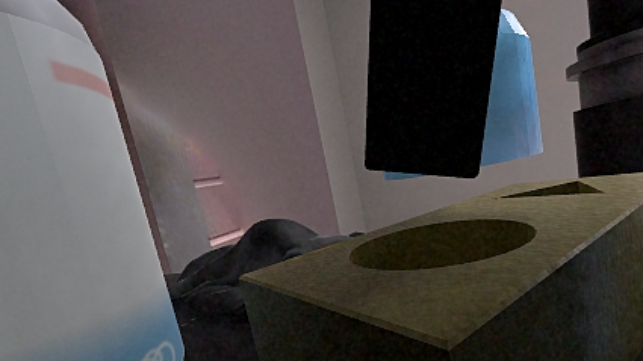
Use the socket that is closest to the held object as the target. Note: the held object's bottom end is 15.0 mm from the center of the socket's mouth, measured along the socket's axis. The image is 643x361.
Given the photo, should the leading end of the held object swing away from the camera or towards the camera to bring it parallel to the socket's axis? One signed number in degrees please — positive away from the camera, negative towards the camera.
-1
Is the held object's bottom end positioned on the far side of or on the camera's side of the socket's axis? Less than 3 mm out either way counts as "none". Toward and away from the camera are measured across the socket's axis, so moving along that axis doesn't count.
Far side
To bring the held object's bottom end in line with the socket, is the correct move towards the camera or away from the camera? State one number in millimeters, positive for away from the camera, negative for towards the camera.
-15
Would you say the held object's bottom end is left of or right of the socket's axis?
Right
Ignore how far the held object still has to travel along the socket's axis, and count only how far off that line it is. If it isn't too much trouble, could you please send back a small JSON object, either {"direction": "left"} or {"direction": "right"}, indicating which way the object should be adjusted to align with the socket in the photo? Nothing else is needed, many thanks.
{"direction": "left"}
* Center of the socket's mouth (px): (437, 240)
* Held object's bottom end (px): (459, 165)
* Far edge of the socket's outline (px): (438, 223)
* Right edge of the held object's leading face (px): (540, 151)
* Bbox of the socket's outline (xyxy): [348, 219, 536, 270]
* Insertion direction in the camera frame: [0.18, 0.97, 0.16]
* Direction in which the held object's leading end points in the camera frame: [0.19, 0.97, 0.16]
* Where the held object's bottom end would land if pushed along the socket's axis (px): (467, 222)
